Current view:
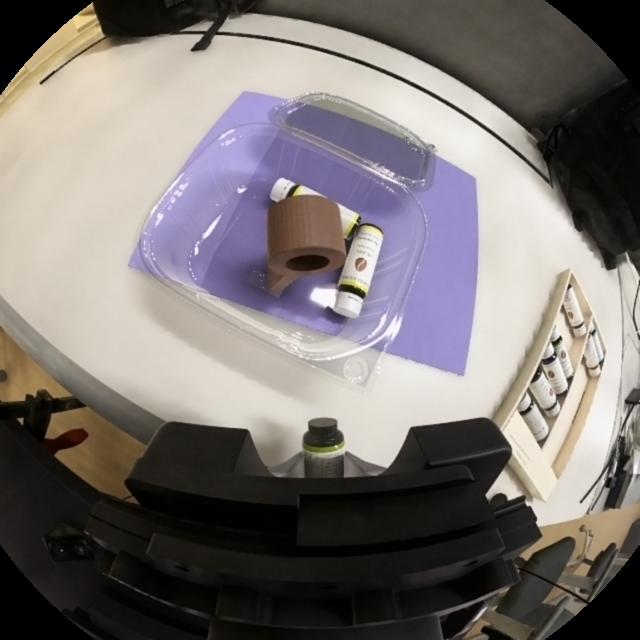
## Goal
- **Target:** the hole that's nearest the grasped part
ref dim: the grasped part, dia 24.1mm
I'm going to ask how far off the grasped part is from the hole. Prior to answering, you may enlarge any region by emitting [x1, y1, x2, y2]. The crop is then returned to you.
[190, 170, 520, 500]
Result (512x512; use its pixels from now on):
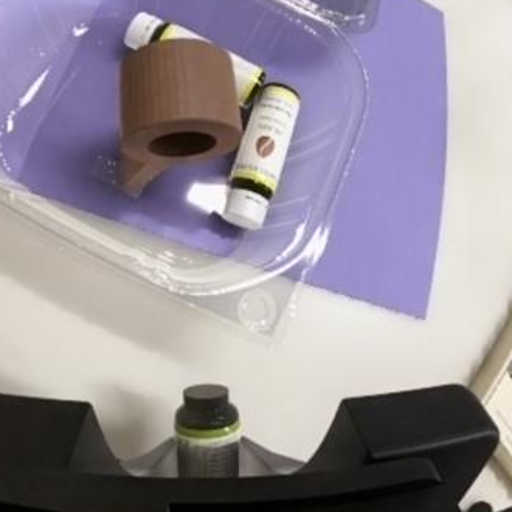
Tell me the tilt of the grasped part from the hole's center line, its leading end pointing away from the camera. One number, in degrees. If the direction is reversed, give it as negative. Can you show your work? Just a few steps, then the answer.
If it were straight, the grasped part would be seen about 103° from end-on
It's seen about 109° from end-on
Its tail end leans 109 - 103 = 6° away from the camera, so its leading end points towards the camera
Answer: -6
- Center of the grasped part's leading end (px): (205, 390)
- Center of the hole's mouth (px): (182, 145)
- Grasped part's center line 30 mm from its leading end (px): (208, 463)
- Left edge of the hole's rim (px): (147, 148)
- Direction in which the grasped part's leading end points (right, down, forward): [-0.03, -1.00, 0.05]
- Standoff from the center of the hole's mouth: 90.2 mm
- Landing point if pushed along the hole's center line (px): (183, 144)
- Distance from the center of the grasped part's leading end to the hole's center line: 0.5 mm
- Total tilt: 7 degrees
